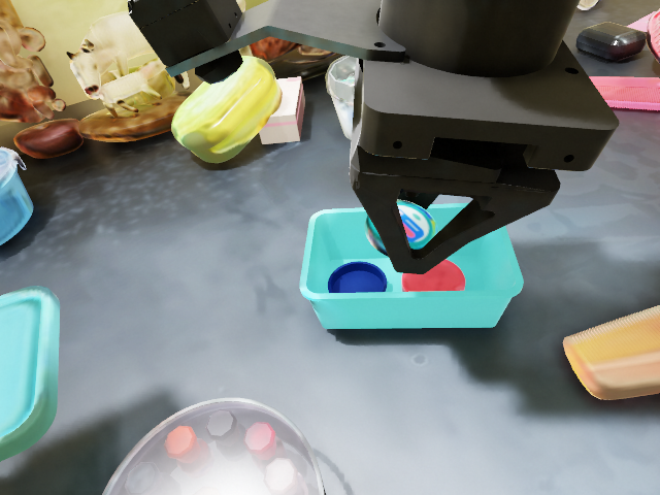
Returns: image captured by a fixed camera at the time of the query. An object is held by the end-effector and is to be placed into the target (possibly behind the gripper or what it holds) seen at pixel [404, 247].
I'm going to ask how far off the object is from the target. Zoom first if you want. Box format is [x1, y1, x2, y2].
[230, 20, 610, 400]
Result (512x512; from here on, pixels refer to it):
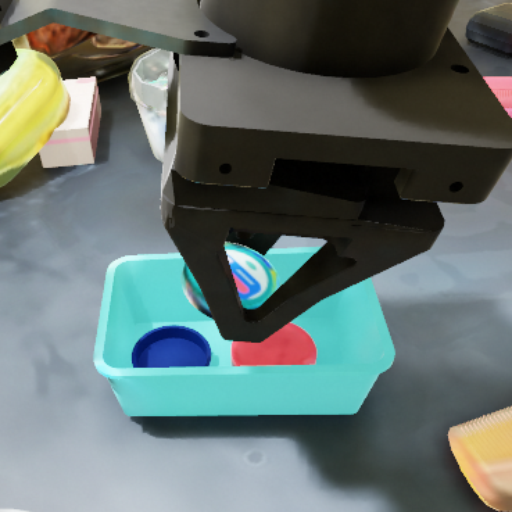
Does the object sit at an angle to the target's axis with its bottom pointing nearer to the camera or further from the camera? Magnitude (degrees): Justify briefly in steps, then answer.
Bottom at (229, 286)
10 mm back along its center line: (236, 267)
If it were straight, that would be at (229, 266)
The difference has a component of 0.9 px nearer to the camera
At about 1.85 px/mm, that's 0.9 / 1.85 = 0.5 mm
Its top leans asin(0.5 / 10) = 3° that way, so its bottom points further from the camera
Answer: 3 degrees further
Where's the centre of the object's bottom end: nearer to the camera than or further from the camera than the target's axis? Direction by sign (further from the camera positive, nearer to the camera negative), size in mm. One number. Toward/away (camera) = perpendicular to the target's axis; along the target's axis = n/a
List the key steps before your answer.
Bottom at (229, 286), target at (235, 306)
Gap along the axis ≈ 15.9 mm
Pushed straight in, it lands at (229, 316)
Its miss has a component of 10.4 px nearer to the camera
Scale that way ≈ 1.82 px/mm
Offset = 10.4 / 1.82 = 5.7 mm
Answer: -5.7
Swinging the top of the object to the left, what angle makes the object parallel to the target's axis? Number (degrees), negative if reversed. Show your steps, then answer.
Bottom at (229, 286)
10 mm back along its center line: (236, 267)
If it were straight, that would be at (229, 266)
The difference has a component of 7.7 px to the right
At about 2.85 px/mm, that's 7.7 / 2.85 = 2.7 mm
Its top leans asin(2.7 / 10) = 16° that way, so its bottom points to the left
Answer: 16
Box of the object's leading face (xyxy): [180, 252, 276, 325]
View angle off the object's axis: 46 degrees
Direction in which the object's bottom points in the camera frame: [-0.15, 0.65, 0.75]
